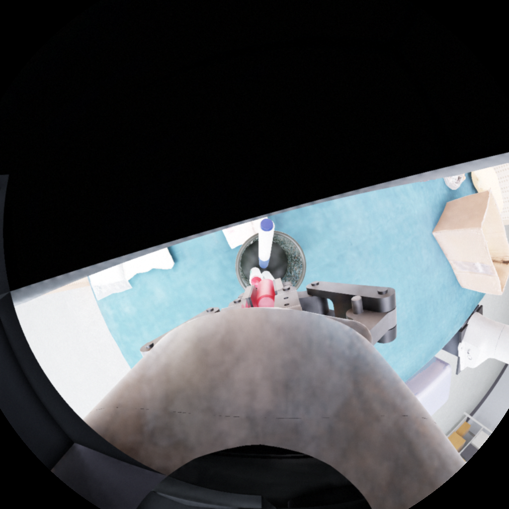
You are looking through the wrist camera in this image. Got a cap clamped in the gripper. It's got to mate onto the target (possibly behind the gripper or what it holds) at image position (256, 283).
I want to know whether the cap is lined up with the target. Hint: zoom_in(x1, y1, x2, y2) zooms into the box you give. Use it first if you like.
zoom_in(220, 230, 320, 330)
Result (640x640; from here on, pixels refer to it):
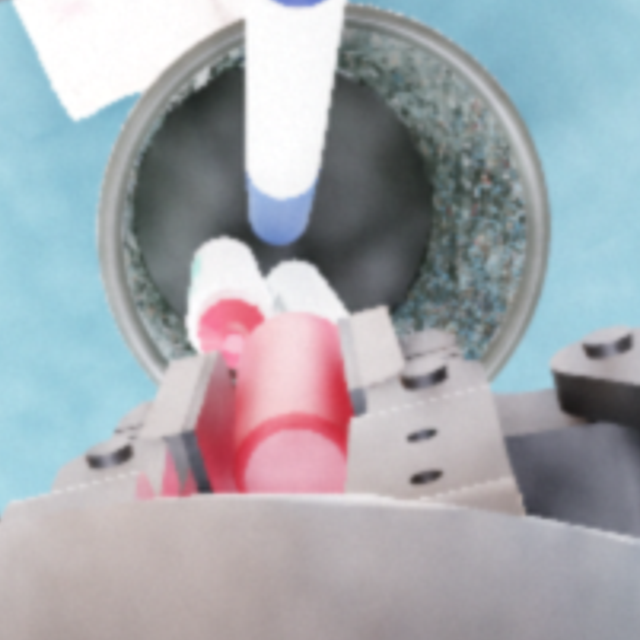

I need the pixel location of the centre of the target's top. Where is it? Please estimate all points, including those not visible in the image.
(234, 343)

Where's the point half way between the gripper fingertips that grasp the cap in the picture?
(299, 419)

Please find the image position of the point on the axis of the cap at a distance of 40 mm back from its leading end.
(296, 464)

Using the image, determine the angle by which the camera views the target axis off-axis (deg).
9°

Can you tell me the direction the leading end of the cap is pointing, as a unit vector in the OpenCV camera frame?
[0.06, -0.12, 0.99]

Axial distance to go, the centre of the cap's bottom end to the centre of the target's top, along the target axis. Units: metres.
Hard to tell from nearly end-on: about 0.0150 to 0.0380 m. A look from the side would settle it.

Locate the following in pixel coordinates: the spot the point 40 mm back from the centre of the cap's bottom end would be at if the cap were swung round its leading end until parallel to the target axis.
(333, 426)

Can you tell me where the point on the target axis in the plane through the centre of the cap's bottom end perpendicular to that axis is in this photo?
(245, 370)

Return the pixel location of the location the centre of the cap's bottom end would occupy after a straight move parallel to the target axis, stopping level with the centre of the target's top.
(280, 342)

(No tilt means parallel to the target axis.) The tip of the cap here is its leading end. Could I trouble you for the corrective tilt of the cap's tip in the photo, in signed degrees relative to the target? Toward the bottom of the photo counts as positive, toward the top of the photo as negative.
+7°

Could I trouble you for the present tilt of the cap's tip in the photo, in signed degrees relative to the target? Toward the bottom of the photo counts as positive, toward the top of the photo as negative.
-7°

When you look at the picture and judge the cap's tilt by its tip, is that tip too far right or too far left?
The tip is too far right.
